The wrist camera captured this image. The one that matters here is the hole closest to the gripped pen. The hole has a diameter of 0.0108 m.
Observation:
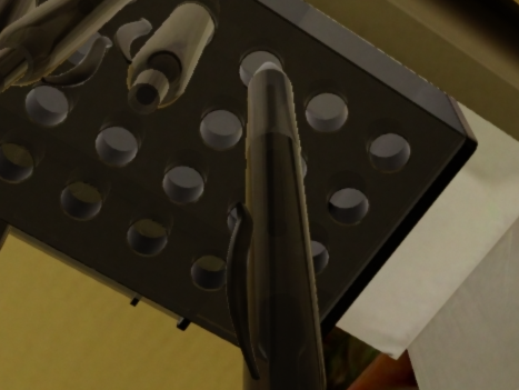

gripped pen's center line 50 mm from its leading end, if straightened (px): (267, 141)
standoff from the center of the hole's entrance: 2.0 mm
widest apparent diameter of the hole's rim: 43 px
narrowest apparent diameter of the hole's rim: 40 px
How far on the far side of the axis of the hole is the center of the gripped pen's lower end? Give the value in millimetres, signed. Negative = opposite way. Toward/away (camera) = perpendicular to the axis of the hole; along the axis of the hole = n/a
-1.8
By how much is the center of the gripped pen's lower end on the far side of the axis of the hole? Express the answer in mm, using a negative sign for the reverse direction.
-1.8
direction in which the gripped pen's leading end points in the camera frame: [-0.06, -0.39, 0.92]
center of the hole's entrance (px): (261, 71)
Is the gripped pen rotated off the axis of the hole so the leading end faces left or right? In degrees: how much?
left, 1°
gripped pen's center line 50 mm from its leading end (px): (272, 146)
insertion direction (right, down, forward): [-0.04, -0.37, 0.93]
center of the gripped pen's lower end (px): (268, 67)
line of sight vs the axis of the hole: 17°
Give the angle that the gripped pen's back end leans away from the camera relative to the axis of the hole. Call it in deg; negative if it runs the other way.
1
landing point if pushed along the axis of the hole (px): (268, 65)
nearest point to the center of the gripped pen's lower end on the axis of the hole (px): (260, 74)
